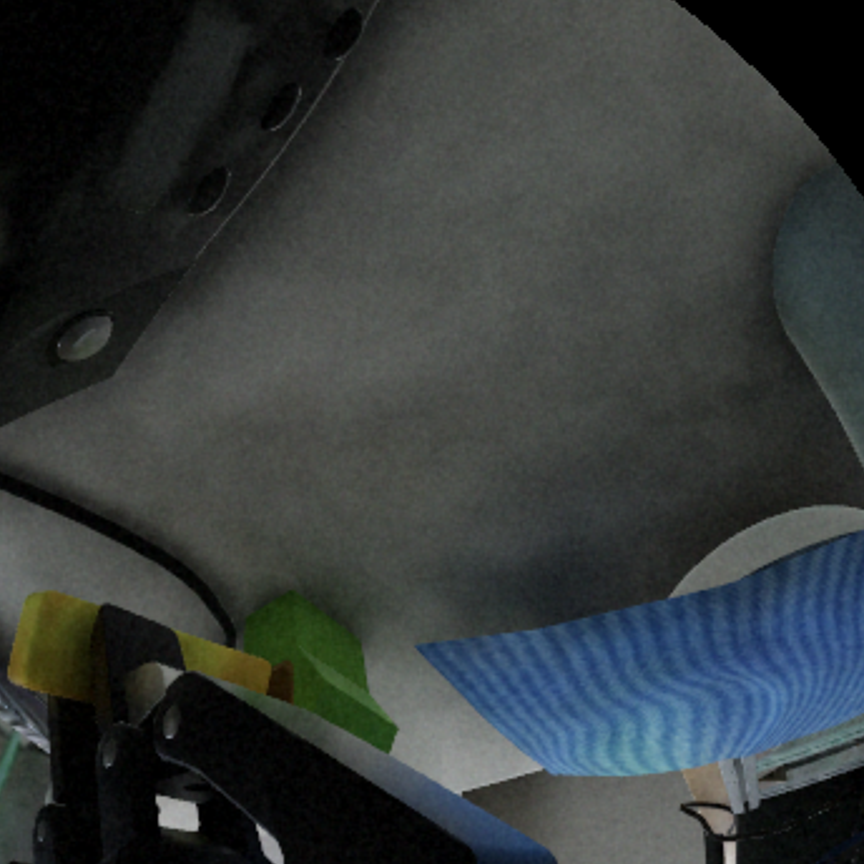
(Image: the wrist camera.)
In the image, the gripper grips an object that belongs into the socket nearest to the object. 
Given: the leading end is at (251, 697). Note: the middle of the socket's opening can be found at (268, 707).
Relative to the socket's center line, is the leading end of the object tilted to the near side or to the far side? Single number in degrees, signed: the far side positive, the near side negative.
6
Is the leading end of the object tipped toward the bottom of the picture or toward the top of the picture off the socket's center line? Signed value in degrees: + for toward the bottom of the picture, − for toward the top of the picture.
-10
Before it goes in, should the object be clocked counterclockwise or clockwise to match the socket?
counterclockwise
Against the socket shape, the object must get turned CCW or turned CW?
CCW
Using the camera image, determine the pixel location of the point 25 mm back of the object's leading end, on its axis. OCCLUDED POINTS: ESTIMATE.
(187, 680)
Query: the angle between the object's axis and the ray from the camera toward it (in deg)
47
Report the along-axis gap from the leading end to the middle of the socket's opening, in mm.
9
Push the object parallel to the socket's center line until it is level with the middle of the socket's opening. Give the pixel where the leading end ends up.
(271, 708)
